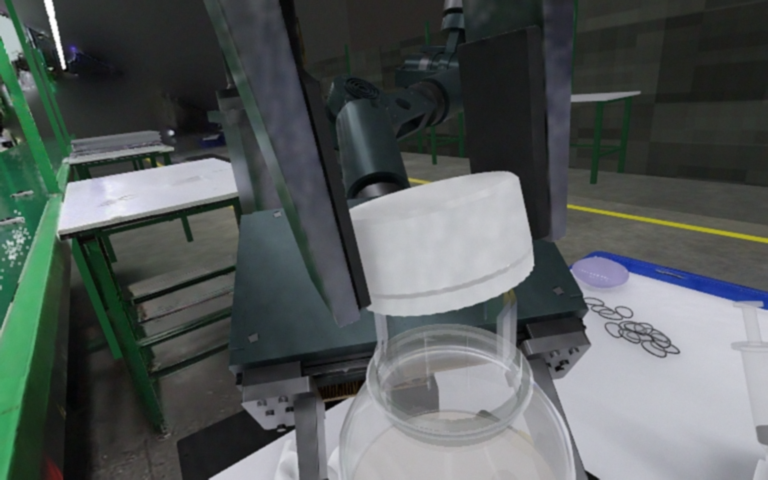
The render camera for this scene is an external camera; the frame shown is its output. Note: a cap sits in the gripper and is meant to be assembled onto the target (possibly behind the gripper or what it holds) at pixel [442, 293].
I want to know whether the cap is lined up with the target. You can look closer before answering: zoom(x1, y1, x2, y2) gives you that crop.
zoom(290, 110, 600, 420)
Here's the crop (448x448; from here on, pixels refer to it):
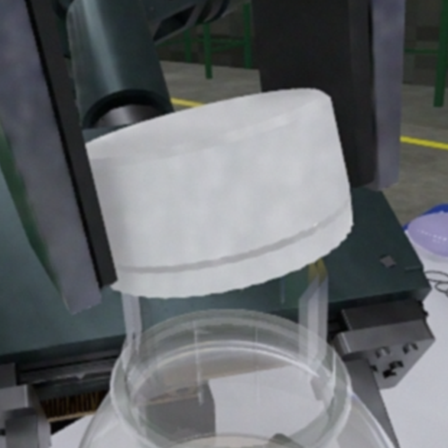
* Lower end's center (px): [220, 239]
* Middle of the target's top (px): [220, 264]
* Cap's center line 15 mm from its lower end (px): [197, 144]
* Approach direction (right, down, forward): [0.10, 0.93, 0.35]
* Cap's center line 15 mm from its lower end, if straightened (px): [215, 144]
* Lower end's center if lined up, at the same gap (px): [218, 227]

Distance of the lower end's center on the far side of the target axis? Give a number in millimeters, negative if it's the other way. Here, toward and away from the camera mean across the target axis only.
-4

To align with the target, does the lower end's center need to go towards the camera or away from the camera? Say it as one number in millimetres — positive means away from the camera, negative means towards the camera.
4

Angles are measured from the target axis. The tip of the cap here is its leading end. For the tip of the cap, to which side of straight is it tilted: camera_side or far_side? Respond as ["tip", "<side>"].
["tip", "camera_side"]
